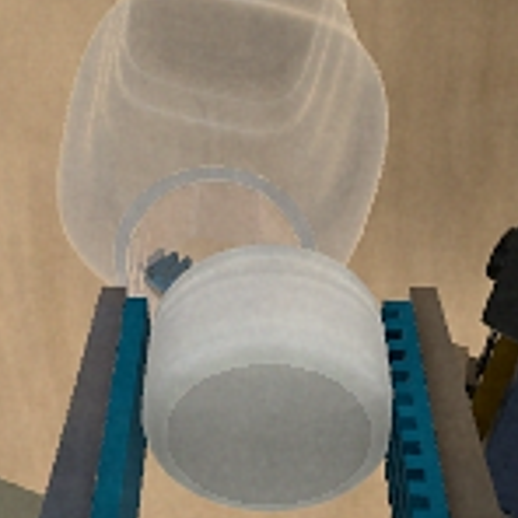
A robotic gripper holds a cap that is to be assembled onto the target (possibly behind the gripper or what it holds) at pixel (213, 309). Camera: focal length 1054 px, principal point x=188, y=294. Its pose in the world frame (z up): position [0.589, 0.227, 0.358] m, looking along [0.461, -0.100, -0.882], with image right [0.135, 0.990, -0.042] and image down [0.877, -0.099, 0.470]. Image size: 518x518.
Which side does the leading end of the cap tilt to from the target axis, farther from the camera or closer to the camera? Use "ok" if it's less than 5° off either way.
closer
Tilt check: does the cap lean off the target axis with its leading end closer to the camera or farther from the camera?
closer
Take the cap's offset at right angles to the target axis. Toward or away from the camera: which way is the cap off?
Toward the camera
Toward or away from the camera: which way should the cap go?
Away from the camera
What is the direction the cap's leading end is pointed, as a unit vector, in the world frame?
[-0.19, 0.04, -0.98]
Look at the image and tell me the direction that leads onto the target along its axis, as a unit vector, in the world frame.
[0.00, 0.00, -1.00]
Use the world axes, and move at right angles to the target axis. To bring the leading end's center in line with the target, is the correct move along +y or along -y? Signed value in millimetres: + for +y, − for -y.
-7.9
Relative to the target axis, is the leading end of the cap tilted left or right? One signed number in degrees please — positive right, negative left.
1
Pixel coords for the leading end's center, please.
x=267, y=326
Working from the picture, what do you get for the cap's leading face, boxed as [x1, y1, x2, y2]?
[157, 238, 378, 404]
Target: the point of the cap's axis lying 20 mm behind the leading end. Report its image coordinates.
x=268, y=428
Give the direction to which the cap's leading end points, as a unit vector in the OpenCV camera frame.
[0.05, -0.63, 0.77]
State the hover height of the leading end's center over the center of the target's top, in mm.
7.0 mm
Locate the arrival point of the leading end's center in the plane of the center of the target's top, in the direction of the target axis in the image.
x=266, y=303
